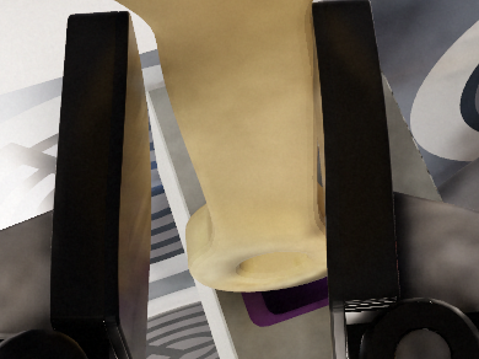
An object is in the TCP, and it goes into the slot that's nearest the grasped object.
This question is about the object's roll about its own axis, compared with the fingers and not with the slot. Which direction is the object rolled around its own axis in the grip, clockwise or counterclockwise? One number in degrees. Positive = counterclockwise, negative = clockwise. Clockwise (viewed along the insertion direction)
4
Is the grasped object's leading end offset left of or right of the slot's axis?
left
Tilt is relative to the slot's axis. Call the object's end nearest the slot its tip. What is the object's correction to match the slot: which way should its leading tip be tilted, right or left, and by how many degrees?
Left, 4 degrees
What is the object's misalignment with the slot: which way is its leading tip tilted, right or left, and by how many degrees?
Right, 4 degrees
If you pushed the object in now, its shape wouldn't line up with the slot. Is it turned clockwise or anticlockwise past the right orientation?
It's turned clockwise past it.
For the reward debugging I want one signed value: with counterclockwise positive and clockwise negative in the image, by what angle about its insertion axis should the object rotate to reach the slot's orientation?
12°
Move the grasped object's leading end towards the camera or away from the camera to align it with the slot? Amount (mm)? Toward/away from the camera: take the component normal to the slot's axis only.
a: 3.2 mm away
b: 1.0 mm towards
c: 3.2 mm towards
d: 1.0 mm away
a
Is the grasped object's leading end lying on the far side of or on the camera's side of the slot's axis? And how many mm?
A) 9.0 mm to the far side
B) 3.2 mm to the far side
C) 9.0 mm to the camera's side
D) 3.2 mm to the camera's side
D
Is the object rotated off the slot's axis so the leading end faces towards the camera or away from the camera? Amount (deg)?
1° away
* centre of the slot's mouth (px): [338, 261]
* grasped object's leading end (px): [275, 267]
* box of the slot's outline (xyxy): [249, 207, 427, 318]
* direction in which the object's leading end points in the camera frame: [0.05, 0.54, 0.84]
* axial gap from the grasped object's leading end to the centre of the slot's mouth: 1.8 mm
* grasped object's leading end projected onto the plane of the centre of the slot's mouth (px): [275, 270]
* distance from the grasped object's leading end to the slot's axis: 12.0 mm
